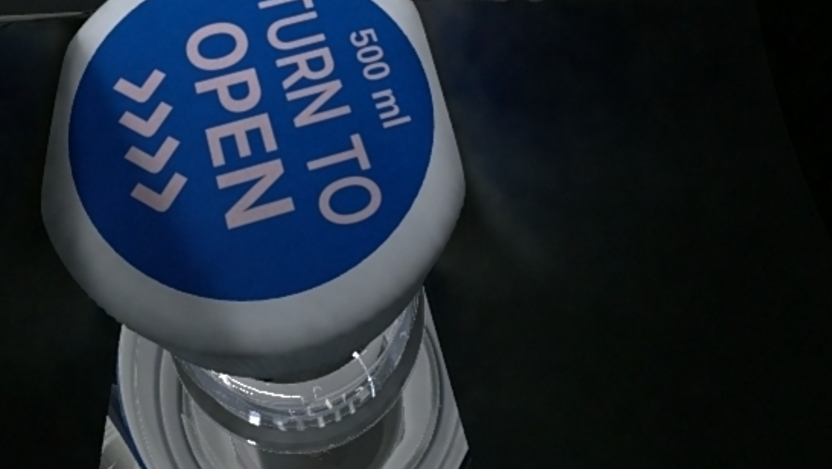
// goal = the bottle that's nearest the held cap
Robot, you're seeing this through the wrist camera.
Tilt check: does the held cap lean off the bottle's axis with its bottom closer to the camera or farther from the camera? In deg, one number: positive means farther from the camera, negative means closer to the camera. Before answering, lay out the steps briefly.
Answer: Bottom at (268, 185)
10 mm back along its center line: (259, 144)
If it were straight, that would be at (258, 139)
The difference has a component of 5.6 px closer to the camera
At about 11.98 px/mm, that's 5.6 / 11.98 = 0.5 mm
Its upper end leans asin(0.5 / 10) = 3° that way, so its bottom points farther from the camera
Final answer: +3
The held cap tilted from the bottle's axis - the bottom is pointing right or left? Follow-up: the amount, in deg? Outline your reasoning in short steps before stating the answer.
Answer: Bottom at (268, 185)
10 mm back along its center line: (259, 144)
If it were straight, that would be at (258, 139)
The difference has a component of 0.3 px right
At about 13.18 px/mm, that's 0.3 / 13.18 = 0.0 mm
Its upper end leans asin(0.0 / 10) = 0° that way
Final answer: 0 deg
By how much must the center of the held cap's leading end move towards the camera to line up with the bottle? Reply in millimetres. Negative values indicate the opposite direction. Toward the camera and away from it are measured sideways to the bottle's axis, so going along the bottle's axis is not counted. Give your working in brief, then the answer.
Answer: Bottom at (268, 185), bottle at (287, 263)
Gap along the axis ≈ 10.2 mm
Pushed straight on, it lands at (276, 220)
Its miss has a component of 44.2 px farther from the camera
Scale that way ≈ 9.79 px/mm
Offset = 44.2 / 9.79 = 4.5 mm
Final answer: +4.5
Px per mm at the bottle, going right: 10.1
